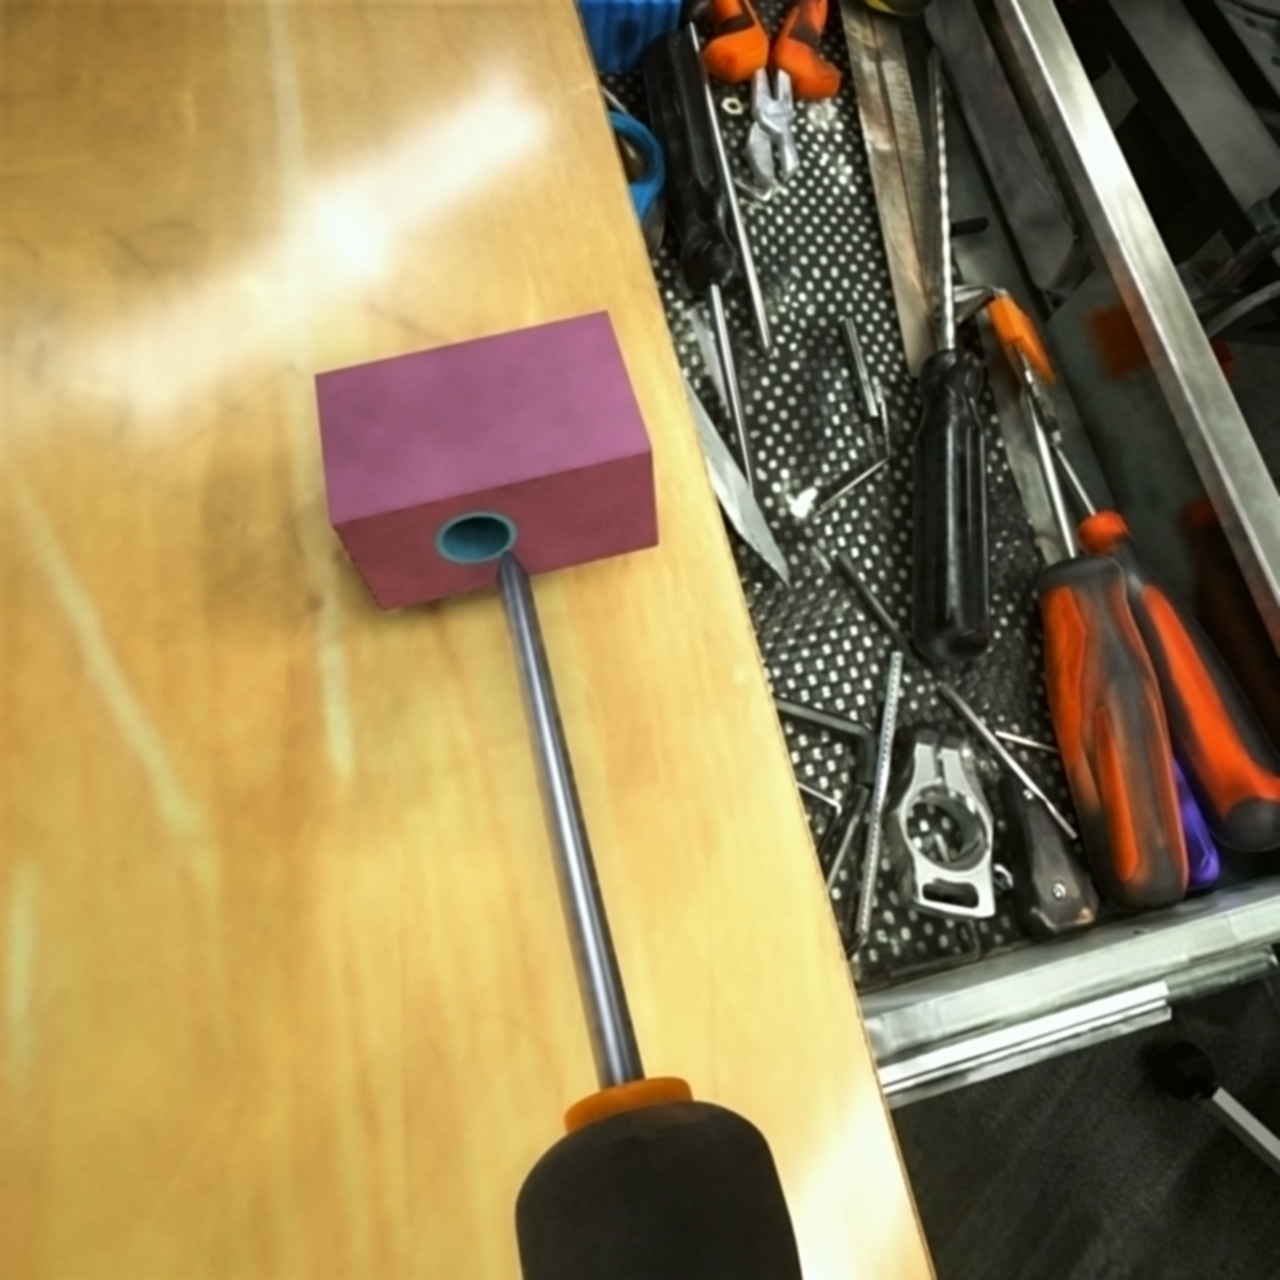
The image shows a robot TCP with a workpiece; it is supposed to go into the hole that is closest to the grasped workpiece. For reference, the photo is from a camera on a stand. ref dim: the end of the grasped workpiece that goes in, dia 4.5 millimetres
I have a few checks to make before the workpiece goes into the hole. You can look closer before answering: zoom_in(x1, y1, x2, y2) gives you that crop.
zoom_in(340, 390, 750, 800)
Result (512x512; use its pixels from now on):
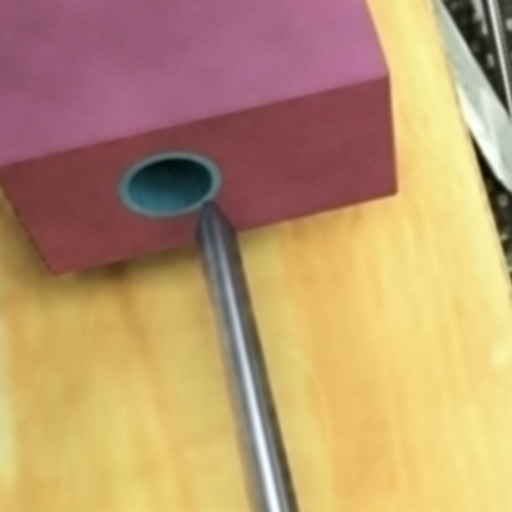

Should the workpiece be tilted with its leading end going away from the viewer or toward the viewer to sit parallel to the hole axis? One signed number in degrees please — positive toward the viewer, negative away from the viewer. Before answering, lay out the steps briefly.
If it were straight, the workpiece would be seen about 54° from end-on
It's seen about 47° from end-on
Its rear end leans 54 - 47 = 7° toward the viewer, so its leading end points away from the viewer
Answer: 7

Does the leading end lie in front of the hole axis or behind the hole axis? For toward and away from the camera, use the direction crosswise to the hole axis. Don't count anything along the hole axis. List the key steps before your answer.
Leading end at (208, 204), hole at (170, 185)
Gap along the axis ≈ 6.2 mm
Pushed straight in, it lands at (199, 159)
Its miss has a component of 20.0 px toward the viewer
Scale that way ≈ 5.5 px/mm
Offset = 20.0 / 5.5 = 3.6 mm
Answer: in front
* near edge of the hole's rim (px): (164, 159)
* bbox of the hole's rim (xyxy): [128, 158, 212, 211]
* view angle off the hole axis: 53 deg
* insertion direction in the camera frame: [-0.24, -0.84, 0.48]
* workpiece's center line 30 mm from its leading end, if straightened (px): (262, 455)
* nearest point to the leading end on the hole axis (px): (179, 230)
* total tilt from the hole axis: 7 deg
